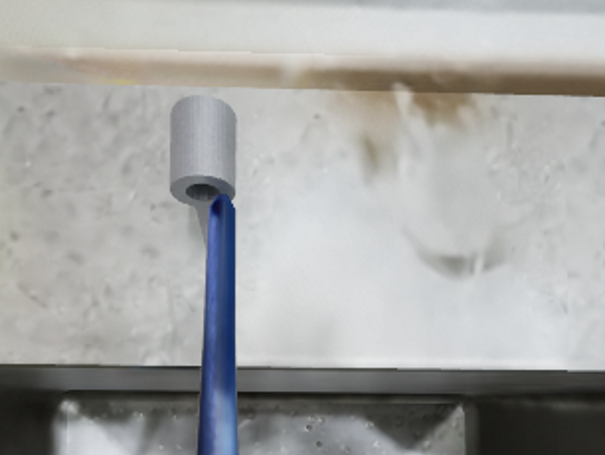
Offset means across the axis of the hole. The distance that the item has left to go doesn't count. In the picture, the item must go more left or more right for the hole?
More left
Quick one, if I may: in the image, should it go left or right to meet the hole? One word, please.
left
